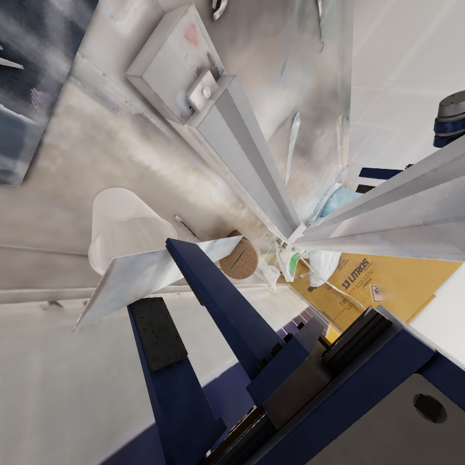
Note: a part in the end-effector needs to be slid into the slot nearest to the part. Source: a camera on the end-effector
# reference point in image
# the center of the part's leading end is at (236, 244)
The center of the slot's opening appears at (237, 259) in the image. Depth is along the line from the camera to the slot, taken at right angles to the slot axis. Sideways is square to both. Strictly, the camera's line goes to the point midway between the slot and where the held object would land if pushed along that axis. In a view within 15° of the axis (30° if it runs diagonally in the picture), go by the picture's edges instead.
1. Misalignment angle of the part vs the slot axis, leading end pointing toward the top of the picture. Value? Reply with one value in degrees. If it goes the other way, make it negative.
-1
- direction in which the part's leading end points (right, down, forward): [0.29, -0.02, 0.96]
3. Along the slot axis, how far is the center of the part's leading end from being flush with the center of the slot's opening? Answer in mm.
Hard to tell at this size: about 0 to 30 mm. A closer look would help.
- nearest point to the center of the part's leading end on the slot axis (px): (237, 259)
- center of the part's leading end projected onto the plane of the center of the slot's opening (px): (236, 244)
